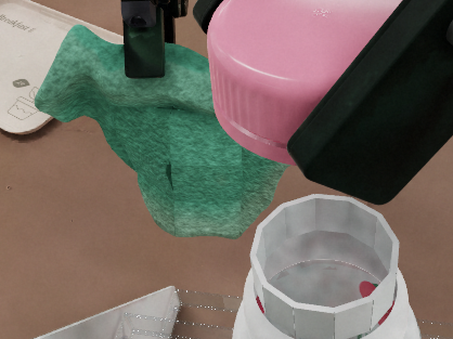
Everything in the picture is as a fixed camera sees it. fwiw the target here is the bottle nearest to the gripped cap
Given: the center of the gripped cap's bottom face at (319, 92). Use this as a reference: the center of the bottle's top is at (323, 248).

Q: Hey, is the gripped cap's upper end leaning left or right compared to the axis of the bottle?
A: Right
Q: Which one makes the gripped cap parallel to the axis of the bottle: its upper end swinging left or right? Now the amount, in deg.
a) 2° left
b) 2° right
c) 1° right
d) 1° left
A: a
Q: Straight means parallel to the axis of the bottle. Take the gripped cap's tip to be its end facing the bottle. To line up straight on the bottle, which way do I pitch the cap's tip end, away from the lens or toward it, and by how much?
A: Away from the lens, 2°
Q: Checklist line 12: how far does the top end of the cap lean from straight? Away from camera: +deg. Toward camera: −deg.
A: 2°
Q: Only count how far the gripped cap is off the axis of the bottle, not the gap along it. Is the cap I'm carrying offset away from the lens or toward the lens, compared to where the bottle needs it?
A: It's offset away from the lens.
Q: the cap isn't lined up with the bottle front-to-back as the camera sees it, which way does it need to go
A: forward, toward the camera
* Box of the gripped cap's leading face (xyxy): [213, 32, 430, 166]
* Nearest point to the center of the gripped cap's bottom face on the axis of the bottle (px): (323, 110)
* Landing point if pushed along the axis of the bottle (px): (320, 231)
